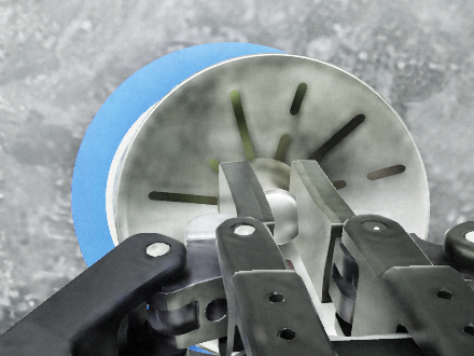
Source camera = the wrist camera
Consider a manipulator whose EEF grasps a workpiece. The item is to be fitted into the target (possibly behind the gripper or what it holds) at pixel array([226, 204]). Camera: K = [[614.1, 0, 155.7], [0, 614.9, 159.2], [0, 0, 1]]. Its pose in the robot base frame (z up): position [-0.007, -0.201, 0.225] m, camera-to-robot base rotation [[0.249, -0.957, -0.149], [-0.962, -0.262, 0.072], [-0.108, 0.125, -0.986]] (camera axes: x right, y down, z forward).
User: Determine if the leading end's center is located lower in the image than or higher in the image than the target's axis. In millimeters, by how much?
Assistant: 4.0 mm higher
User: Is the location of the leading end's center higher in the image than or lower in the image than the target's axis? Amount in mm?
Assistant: 4.0 mm higher
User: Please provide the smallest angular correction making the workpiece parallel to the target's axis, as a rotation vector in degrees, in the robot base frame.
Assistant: [-4, -5, 0]
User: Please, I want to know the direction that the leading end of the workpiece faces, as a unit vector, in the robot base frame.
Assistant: [-0.09, 0.07, -0.99]
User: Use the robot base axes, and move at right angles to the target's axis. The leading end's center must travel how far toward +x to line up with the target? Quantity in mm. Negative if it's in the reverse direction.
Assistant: -6.4
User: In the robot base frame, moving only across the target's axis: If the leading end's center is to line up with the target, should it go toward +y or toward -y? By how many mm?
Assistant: 8.7 mm +y
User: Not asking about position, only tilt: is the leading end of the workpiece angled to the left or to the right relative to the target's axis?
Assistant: left
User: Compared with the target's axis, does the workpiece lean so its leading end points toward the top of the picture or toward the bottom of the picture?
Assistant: down
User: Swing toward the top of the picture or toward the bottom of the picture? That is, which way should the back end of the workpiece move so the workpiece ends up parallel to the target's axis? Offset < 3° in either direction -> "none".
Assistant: down
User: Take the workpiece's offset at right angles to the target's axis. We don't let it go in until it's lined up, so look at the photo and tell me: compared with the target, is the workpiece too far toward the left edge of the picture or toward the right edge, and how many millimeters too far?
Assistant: Toward the right edge, 10.1 mm
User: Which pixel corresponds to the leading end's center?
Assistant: (261, 202)
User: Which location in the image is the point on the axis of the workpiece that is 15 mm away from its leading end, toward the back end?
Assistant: (269, 209)
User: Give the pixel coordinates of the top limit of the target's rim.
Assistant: (228, 86)
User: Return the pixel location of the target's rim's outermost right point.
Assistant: (346, 206)
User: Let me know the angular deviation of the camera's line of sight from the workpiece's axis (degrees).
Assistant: 11.3
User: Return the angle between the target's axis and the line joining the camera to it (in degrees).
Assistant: 11.3
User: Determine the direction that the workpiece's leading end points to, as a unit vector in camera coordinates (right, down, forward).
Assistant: [0.02, -0.06, 1.00]
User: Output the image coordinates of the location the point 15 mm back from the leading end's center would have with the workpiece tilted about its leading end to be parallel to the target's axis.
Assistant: (264, 213)
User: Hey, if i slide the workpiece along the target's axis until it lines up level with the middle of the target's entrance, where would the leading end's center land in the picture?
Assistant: (258, 192)
